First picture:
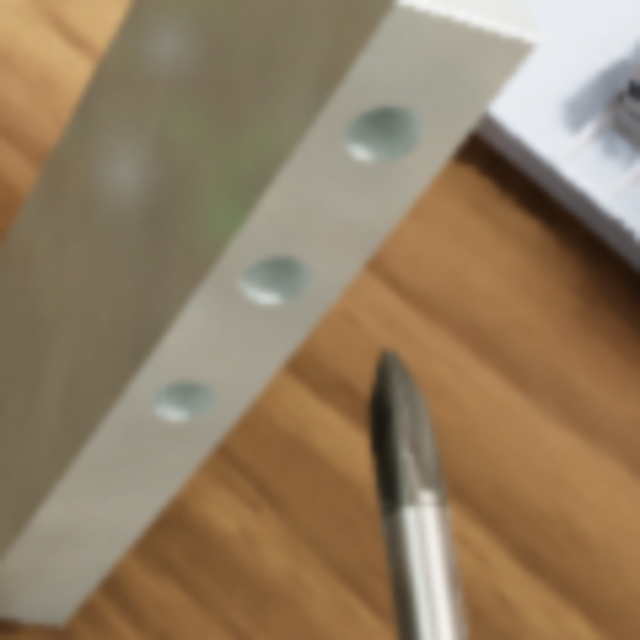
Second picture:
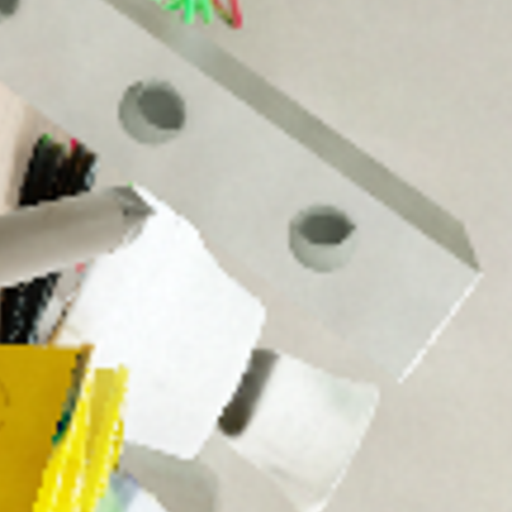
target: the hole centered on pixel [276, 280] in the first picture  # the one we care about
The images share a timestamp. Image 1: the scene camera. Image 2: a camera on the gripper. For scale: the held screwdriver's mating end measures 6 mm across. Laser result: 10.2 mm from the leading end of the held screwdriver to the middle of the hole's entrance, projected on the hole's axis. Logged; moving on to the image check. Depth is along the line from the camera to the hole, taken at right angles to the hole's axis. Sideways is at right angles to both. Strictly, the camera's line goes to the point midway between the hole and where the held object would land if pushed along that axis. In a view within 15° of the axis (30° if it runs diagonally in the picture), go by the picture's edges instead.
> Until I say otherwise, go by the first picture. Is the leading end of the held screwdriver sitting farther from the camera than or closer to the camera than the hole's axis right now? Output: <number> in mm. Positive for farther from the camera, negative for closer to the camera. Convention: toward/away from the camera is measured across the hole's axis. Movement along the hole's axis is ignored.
-0.7
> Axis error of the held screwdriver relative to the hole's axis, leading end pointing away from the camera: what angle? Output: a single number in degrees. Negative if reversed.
-13
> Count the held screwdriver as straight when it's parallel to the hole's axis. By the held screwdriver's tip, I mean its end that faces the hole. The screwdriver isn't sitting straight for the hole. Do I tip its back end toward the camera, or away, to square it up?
Toward
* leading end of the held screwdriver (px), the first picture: (387, 350)
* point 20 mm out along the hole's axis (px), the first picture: (307, 466)
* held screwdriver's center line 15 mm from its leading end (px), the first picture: (414, 515)
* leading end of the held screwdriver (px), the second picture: (148, 209)
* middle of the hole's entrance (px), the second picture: (152, 112)
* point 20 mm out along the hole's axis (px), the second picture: (132, 128)
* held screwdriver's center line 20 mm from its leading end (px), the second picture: (77, 228)
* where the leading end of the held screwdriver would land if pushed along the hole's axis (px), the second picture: (157, 197)
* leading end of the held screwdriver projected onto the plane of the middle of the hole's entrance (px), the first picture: (367, 259)
